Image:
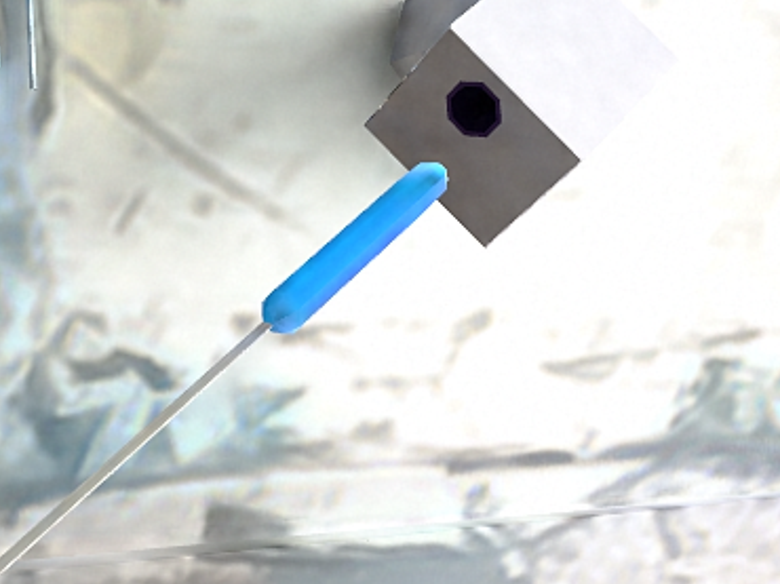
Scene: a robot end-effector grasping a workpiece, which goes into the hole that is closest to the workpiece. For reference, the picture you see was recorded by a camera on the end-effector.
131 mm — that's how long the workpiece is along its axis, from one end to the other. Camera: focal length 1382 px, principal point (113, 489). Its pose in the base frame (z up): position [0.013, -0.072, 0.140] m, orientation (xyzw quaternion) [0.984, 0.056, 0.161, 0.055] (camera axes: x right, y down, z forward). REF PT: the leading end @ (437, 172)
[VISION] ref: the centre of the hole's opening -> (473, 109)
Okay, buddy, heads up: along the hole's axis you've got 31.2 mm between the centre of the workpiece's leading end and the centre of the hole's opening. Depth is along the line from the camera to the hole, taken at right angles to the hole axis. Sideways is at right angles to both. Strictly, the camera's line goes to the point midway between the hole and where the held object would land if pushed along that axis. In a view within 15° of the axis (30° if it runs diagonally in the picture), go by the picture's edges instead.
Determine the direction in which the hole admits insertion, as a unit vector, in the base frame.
[0.70, 0.59, -0.41]
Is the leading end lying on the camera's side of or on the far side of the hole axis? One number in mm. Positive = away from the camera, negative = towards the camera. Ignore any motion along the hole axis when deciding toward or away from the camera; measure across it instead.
-11
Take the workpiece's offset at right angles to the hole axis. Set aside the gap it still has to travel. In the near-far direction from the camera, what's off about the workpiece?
It's too near the camera.
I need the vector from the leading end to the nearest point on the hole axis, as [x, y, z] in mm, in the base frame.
[-3.4, -3.1, -10.4]
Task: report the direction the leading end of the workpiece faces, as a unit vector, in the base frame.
[0.70, 0.58, -0.41]
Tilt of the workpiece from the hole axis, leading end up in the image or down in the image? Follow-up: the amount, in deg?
1° down
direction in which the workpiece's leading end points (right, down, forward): [0.61, -0.56, 0.56]
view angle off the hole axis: 36°
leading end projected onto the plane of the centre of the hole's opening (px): (531, 84)
